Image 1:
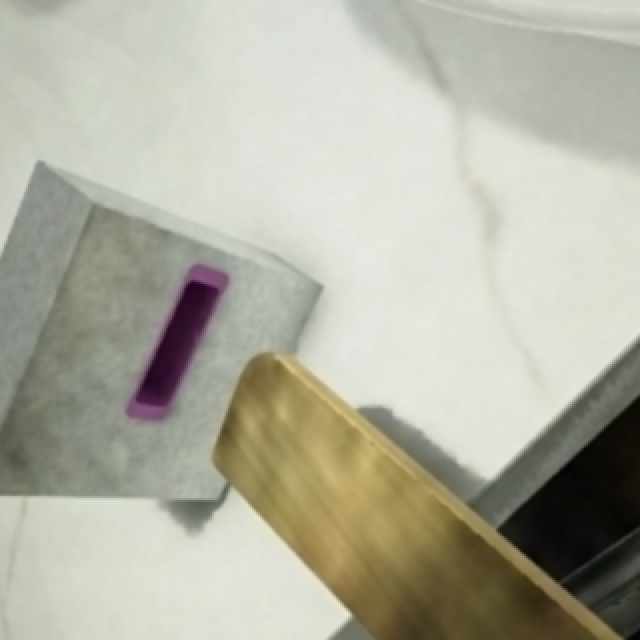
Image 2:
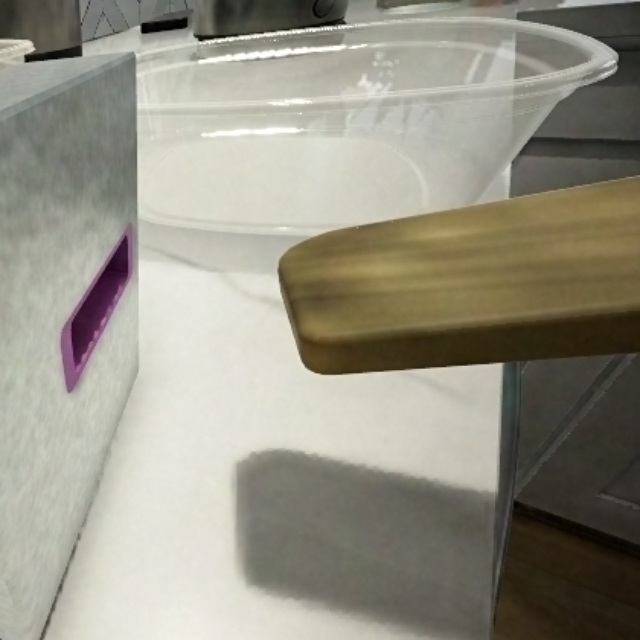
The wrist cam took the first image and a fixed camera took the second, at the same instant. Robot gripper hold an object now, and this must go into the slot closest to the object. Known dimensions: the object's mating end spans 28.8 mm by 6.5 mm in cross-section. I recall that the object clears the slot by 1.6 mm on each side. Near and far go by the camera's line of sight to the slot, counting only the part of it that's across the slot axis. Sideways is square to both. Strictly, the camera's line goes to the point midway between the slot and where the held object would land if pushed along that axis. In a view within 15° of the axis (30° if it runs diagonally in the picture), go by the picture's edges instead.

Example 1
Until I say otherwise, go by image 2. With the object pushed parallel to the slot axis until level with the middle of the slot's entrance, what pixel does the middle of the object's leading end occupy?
[105, 282]
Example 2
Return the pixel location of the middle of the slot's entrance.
[104, 296]
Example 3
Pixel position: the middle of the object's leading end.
[280, 298]
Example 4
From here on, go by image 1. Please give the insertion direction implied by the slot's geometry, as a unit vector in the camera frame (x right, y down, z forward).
[-0.69, -0.53, 0.49]
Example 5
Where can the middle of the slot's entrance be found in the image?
[177, 345]
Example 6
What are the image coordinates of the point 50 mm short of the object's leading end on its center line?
[362, 521]
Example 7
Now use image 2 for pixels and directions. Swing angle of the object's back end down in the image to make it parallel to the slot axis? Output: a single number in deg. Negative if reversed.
+14
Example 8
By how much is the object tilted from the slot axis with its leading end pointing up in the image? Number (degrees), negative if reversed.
-14
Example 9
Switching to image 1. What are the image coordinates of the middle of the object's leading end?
[241, 399]
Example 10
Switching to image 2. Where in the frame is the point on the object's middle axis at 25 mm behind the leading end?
[508, 270]
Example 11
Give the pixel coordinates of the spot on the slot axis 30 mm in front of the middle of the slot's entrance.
[299, 316]
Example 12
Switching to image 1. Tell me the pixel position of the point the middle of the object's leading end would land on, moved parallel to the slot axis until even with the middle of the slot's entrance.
[171, 341]
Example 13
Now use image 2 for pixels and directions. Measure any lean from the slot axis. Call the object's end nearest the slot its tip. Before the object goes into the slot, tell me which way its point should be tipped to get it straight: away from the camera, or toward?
Toward
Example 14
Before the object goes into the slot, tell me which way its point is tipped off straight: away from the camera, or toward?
Away
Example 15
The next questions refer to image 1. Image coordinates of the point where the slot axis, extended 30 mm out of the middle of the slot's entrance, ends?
[255, 410]
